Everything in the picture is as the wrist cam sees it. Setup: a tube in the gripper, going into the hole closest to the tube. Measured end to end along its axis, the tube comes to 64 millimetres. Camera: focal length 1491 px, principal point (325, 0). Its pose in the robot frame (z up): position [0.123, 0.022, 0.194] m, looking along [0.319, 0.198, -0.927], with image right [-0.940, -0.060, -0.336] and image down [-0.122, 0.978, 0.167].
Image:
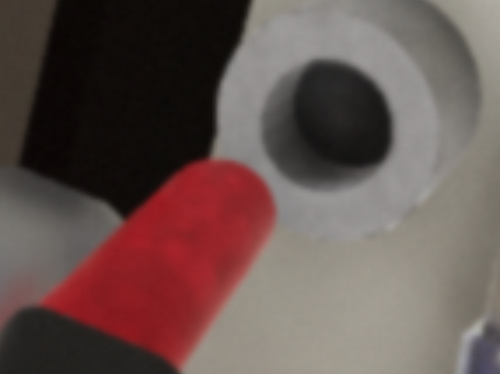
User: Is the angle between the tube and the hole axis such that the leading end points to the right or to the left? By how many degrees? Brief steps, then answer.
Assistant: Leading end at (218, 212)
20 mm back along its center line: (152, 290)
If it were straight, that would be at (135, 274)
The difference has a component of 16.3 px to the right
At about 9.46 px/mm, that's 16.3 / 9.46 = 1.7 mm
Its tail end leans asin(1.7 / 20) = 5° that way, so its leading end points to the left
So: Left, 5°

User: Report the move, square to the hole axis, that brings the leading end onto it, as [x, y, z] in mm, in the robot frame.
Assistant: [-0.8, -1.7, 0.0]

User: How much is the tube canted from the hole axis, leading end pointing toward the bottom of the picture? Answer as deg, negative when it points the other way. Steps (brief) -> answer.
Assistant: Leading end at (218, 212)
20 mm back along its center line: (152, 290)
If it were straight, that would be at (135, 274)
The difference has a component of 13.6 px toward the bottom of the picture
At about 9.88 px/mm, that's 13.6 / 9.88 = 1.4 mm
Its tail end leans asin(1.4 / 20) = 4° that way, so its leading end points toward the top of the picture
So: -4

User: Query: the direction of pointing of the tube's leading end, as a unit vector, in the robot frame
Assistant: [0.09, -0.06, -0.99]

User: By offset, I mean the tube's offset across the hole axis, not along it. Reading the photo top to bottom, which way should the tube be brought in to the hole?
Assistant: Toward the top

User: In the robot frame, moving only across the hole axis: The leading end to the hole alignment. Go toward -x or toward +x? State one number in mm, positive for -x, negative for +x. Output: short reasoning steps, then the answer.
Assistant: Move to the right ≈ 1.0 mm, along [-1.00, -0.06, 0.00]
Move toward the bottom of the picture ≈ -1.7 mm, along [-0.06, 1.00, 0.00]
x: 1.0 × -1.0 + -1.7 × -0.06 = -0.9 mm
So: 0.9

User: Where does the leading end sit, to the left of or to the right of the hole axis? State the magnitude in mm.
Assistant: Left, 1.0 mm

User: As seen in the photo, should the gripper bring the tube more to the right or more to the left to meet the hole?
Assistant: It should bring it more to the right.

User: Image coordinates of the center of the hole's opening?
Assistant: (325, 126)

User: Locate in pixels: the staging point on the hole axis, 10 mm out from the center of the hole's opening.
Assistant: (297, 147)

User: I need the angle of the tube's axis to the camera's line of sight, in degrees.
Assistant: 29°

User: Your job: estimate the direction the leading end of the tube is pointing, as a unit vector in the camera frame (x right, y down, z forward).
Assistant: [0.25, -0.24, 0.94]

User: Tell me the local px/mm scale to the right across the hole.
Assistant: 7.4

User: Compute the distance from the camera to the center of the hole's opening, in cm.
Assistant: 19.2 cm

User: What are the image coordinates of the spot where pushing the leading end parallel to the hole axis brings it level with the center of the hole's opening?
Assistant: (318, 138)
